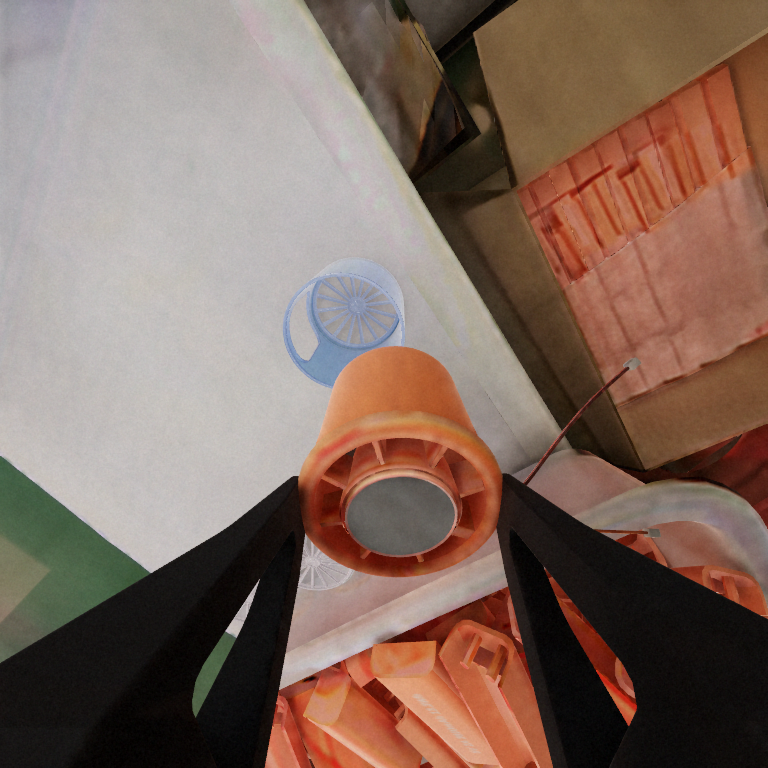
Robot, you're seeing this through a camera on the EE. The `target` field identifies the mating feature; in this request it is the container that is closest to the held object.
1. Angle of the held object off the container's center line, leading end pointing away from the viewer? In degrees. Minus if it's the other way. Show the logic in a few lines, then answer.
Leading end at (394, 403)
50 mm back along its center line: (399, 494)
If it were straight, that would be at (389, 487)
The difference has a component of 4.8 px away from the viewer
At about 2.81 px/mm, that's 4.8 / 2.81 = 1.7 mm
Its rear end leans asin(1.7 / 50) = 2° that way, so its leading end points toward the viewer
Answer: -2

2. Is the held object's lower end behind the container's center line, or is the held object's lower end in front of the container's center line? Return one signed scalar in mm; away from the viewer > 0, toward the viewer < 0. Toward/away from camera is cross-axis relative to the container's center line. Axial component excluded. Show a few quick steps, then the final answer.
Leading end at (394, 403), container at (343, 335)
Gap along the axis ≈ 34.4 mm
Pushed straight in, it lands at (396, 368)
Its miss has a component of 20.6 px away from the viewer
Scale that way ≈ 2.01 px/mm
Offset = 20.6 / 2.01 = 10.2 mm
Answer: 10.2

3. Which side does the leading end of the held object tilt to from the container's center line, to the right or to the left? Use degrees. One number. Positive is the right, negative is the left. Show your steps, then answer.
Leading end at (394, 403)
50 mm back along its center line: (399, 494)
If it were straight, that would be at (389, 487)
The difference has a component of 12.1 px to the right
At about 3.51 px/mm, that's 12.1 / 3.51 = 3.4 mm
Its rear end leans asin(3.4 / 50) = 4° that way, so its leading end points to the left
Answer: -4
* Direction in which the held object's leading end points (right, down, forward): [-0.01, -0.47, 0.88]
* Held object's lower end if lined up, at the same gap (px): (330, 364)
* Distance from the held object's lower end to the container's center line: 29.0 mm
